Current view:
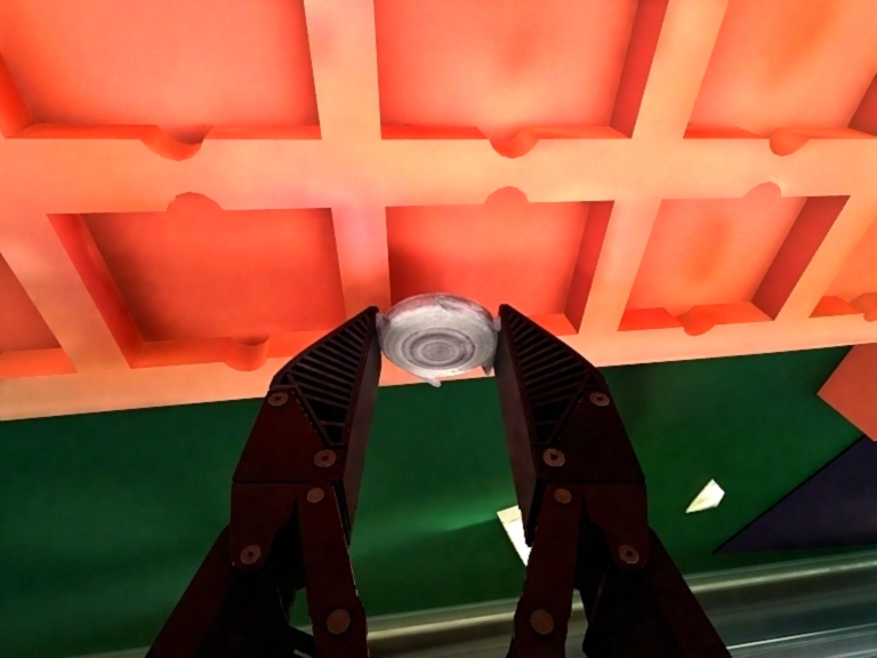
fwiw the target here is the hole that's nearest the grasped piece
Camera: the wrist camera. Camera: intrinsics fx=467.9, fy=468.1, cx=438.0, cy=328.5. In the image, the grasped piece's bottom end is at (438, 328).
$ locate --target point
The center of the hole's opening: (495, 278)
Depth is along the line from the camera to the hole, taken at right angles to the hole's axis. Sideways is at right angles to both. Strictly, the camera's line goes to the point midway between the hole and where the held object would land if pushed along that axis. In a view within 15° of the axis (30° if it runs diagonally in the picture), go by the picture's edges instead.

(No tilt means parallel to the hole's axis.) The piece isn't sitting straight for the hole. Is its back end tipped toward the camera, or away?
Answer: Away
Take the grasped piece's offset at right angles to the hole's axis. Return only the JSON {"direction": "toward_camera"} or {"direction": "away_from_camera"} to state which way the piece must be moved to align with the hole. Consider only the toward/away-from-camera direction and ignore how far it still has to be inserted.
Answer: {"direction": "toward_camera"}
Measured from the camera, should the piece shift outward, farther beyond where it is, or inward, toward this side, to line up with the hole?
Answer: Inward
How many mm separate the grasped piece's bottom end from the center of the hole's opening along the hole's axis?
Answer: 14.1 mm
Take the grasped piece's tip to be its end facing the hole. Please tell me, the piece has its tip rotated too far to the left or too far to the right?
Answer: Too far to the right.
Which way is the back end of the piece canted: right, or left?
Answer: It's canted left.
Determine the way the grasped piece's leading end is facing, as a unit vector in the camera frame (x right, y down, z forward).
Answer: [0.00, -0.79, 0.61]
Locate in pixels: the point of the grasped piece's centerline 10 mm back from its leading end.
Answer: (438, 350)
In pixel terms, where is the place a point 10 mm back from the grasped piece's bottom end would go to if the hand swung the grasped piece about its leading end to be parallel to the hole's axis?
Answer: (443, 345)
